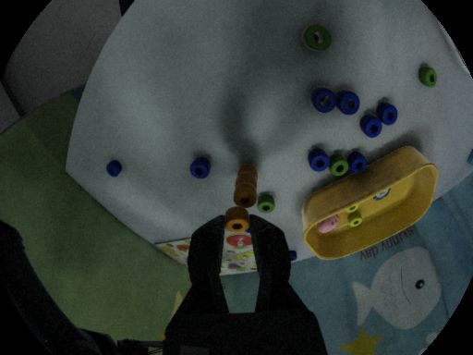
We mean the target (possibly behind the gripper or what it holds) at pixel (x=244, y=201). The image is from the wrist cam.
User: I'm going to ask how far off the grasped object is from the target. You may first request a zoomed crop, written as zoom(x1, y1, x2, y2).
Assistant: zoom(180, 160, 280, 260)
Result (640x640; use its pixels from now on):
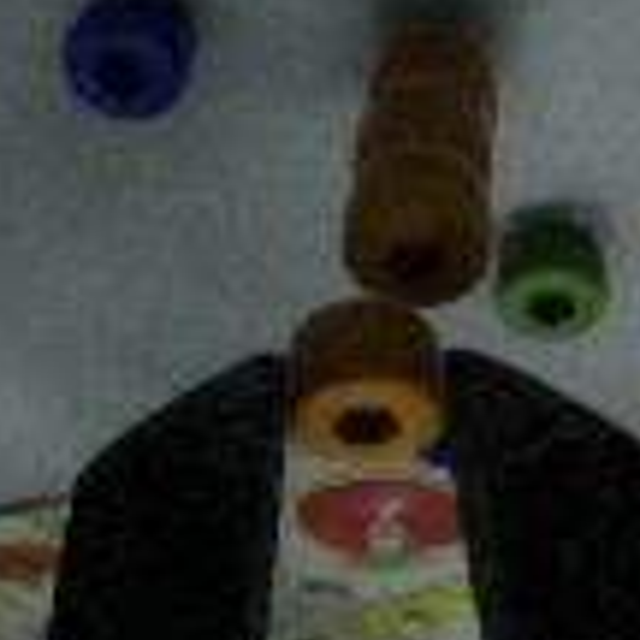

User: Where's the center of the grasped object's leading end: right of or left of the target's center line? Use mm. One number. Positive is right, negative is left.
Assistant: -8

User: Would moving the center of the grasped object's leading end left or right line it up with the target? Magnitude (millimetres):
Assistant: Right, 8 mm

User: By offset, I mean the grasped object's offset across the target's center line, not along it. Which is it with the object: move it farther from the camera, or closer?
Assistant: Move it closer to the camera, 9 mm.

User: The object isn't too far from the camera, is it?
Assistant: Yes, it is.

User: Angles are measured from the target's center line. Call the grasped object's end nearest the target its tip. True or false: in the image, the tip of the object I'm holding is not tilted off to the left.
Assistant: False

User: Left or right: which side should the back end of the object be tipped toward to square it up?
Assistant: Left

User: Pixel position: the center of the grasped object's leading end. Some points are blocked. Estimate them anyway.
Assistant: (363, 341)

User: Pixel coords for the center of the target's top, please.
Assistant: (414, 265)

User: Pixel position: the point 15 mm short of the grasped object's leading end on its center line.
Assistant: (366, 407)

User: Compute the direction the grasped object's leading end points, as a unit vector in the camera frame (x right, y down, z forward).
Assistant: [-0.03, -0.63, 0.77]

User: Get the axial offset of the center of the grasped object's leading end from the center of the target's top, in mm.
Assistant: 11 mm

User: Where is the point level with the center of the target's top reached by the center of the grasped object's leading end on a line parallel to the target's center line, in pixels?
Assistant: (369, 293)
